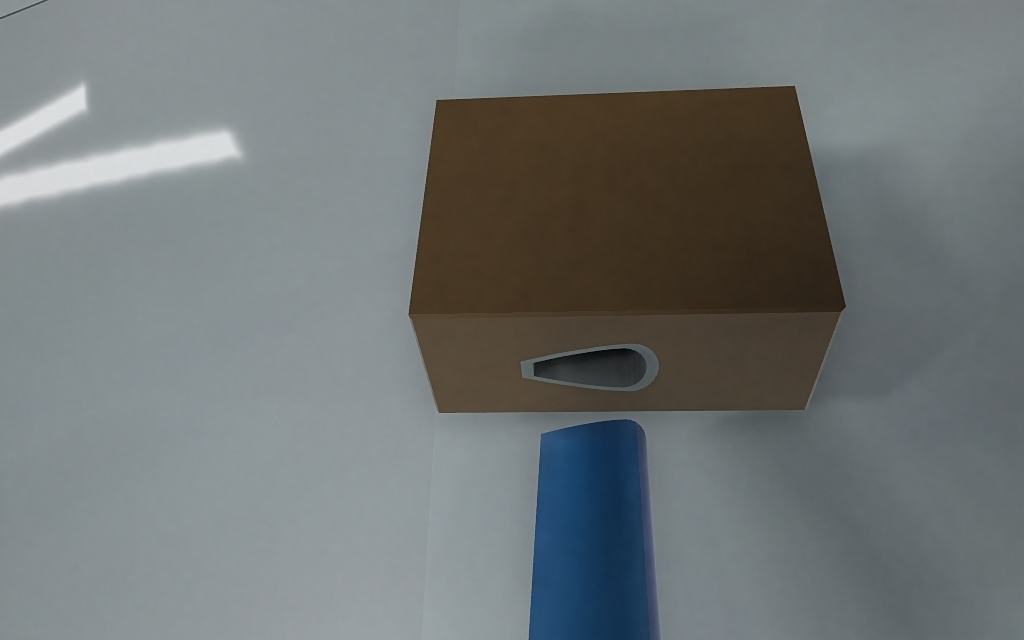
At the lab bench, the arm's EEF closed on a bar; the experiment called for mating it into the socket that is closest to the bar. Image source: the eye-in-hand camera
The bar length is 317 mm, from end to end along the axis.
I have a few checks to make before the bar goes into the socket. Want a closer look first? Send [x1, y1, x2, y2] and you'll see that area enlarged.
[320, 120, 840, 640]
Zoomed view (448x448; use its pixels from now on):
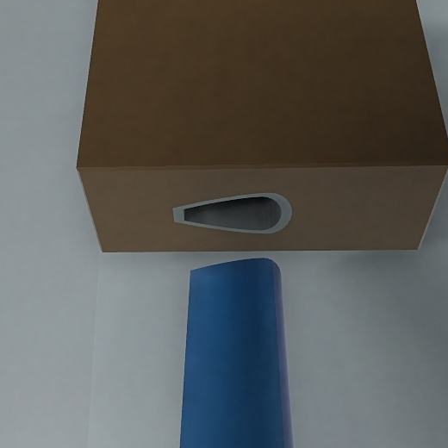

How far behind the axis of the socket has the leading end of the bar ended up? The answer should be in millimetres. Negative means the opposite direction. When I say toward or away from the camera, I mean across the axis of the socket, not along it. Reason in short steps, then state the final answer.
Leading end at (235, 276), socket at (232, 214)
Gap along the axis ≈ 11.8 mm
Pushed straight in, it lands at (234, 208)
Its miss has a component of 5.7 px toward the viewer
Scale that way ≈ 3.52 px/mm
Offset = 5.7 / 3.52 = 1.6 mm
Answer: -1.6

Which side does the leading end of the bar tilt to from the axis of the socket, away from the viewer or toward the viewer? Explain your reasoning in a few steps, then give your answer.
If it were straight, the bar would be seen about 62° from end-on
It's seen about 45° from end-on
Its back end leans 62 - 45 = 17° toward the viewer, so its leading end points away from the viewer
Answer: Away

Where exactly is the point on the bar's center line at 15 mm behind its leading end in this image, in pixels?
(236, 359)

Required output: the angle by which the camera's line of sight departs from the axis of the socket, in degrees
57

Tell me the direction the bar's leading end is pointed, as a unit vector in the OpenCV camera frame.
[0.07, -0.60, 0.80]

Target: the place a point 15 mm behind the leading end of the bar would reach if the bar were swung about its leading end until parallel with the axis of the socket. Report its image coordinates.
(237, 377)

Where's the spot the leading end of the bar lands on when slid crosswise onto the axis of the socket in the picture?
(233, 282)
